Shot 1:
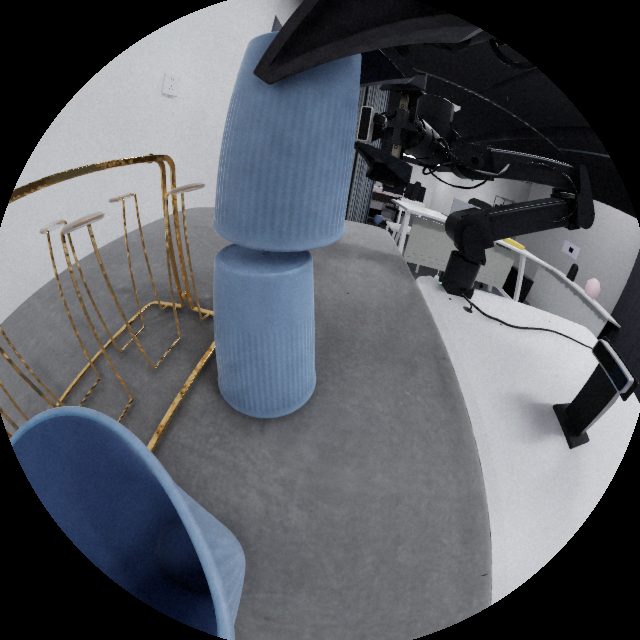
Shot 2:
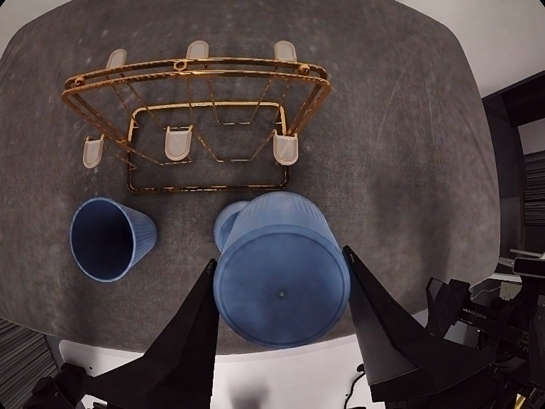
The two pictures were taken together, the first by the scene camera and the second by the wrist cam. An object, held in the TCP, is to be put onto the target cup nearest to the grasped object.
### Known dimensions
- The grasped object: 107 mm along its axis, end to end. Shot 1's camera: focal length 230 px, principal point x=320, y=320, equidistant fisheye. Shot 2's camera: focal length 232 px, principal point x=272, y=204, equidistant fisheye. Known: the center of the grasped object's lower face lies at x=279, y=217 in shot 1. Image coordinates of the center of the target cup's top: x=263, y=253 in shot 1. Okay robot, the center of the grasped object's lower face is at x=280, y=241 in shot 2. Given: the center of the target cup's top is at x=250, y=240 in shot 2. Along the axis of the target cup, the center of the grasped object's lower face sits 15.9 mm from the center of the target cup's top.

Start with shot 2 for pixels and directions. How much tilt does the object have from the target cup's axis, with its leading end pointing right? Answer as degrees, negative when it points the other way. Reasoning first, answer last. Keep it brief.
Leading end at x=280, y=241
50 mm back along its center line: x=281, y=257
If it were straight, that would be at x=296, y=250
The difference has a component of 14.8 px left
At about 1.54 px/mm, that's 14.8 / 1.54 = 9.6 mm
Its back end leans asin(9.6 / 50) = 11° that way, so its leading end points right
So: 11
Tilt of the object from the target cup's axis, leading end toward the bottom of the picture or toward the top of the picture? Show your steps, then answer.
Leading end at x=280, y=241
50 mm back along its center line: x=281, y=257
If it were straight, that would be at x=296, y=250
The difference has a component of 7.1 px toward the bottom of the picture
At about 1.55 px/mm, that's 7.1 / 1.55 = 4.6 mm
Its back end leans asin(4.6 / 50) = 5° that way, so its leading end points toward the top of the picture
So: Up
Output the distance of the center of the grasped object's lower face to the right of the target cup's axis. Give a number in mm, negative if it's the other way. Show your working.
Leading end at x=280, y=241, target cup at x=250, y=240
Gap along the axis ≈ 15.9 mm
Pushed straight on, it lands at x=277, y=239
Its miss has a component of 26.9 px right
Scale that way ≈ 1.1 px/mm
Offset = 26.9 / 1.1 = 24.5 mm
So: 24.5
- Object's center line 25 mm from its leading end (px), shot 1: x=283, y=180
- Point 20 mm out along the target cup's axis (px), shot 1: x=264, y=218
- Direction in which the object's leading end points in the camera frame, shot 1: [-0.18, 0.64, 0.74]
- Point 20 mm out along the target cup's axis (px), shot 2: x=251, y=242
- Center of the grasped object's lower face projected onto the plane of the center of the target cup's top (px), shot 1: x=278, y=240
